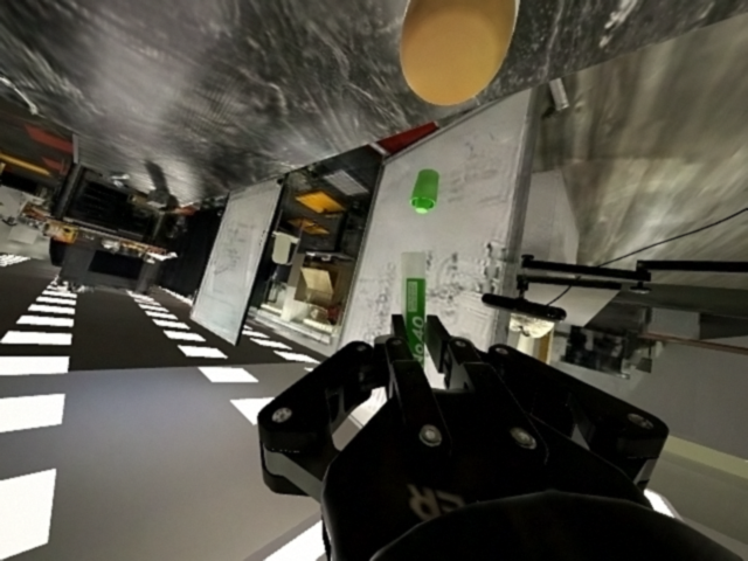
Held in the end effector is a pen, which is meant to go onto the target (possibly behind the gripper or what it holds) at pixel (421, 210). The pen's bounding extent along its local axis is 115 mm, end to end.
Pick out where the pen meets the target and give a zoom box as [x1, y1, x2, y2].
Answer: [370, 190, 510, 330]
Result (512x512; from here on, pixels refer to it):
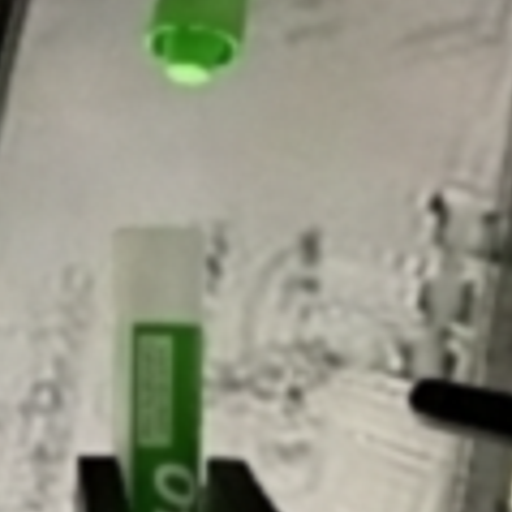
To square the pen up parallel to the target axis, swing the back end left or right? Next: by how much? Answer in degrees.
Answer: 11° left
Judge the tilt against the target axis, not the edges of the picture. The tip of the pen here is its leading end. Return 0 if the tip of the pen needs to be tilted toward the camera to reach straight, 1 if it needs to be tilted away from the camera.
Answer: 1
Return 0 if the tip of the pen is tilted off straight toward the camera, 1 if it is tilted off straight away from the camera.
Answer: 0
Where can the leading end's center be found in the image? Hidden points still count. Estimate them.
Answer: (158, 232)
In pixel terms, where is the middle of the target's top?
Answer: (187, 74)
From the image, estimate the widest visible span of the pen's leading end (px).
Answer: 95
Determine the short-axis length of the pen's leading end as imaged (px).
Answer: 16
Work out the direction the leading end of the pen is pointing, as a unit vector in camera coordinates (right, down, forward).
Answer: [0.02, -1.00, 0.06]
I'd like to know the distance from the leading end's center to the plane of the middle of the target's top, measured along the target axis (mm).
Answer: 32
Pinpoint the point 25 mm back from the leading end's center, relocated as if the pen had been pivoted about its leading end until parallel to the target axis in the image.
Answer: (132, 357)
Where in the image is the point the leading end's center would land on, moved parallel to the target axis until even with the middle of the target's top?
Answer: (190, 80)
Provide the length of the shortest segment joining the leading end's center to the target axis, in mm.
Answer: 3
